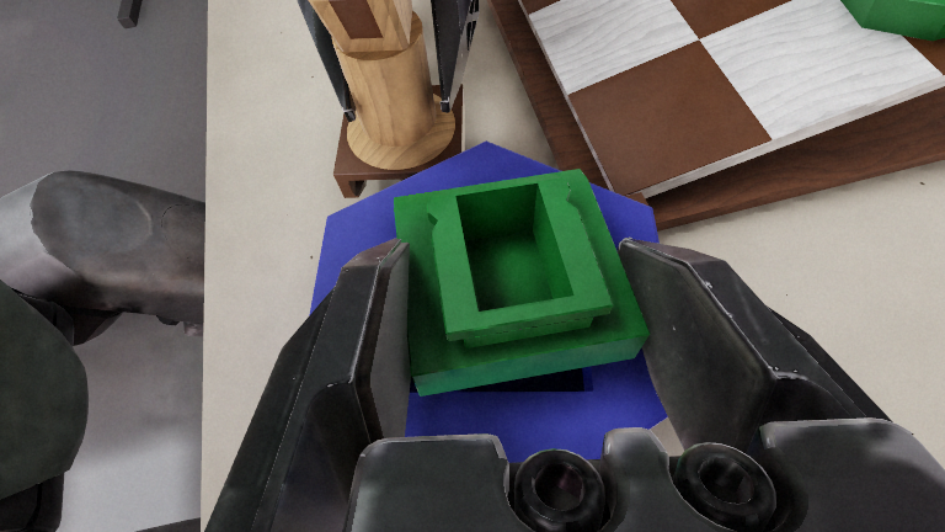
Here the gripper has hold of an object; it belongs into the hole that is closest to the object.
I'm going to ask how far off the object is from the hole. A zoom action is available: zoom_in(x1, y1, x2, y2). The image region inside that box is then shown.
zoom_in(350, 20, 760, 430)
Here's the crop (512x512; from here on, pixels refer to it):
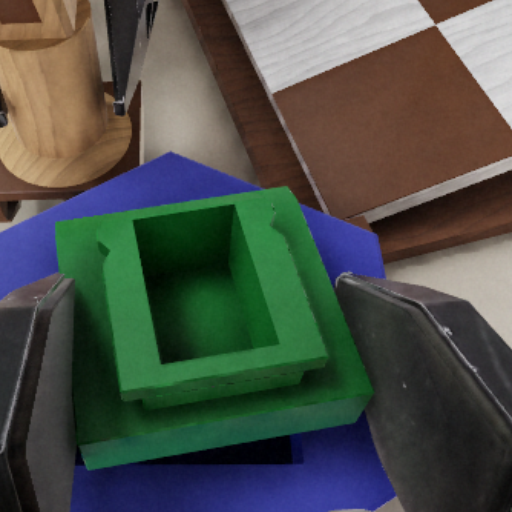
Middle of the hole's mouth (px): [171, 345]
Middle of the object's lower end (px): [195, 330]
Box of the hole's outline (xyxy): [43, 243, 304, 465]
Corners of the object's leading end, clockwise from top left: [63, 253], [280, 219], [356, 423], [87, 471]
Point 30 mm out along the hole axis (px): [164, 262]
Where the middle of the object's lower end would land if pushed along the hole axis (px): [195, 345]

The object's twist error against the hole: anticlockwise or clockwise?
The twist error is anticlockwise.

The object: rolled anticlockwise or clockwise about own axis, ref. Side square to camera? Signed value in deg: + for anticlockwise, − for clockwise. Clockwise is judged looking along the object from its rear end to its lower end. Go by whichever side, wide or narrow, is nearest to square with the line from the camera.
14

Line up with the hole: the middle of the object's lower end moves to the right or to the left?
Left

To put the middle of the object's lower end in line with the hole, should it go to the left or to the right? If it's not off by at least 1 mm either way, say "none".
Left

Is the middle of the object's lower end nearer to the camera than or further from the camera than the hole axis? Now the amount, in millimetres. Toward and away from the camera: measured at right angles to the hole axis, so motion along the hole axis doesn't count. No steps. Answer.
0 mm

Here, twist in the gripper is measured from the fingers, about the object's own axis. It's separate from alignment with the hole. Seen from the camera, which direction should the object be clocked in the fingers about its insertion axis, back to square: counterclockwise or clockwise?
clockwise

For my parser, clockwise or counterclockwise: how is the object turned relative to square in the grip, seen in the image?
counterclockwise

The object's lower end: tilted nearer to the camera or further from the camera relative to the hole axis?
Nearer
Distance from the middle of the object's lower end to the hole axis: 5 mm
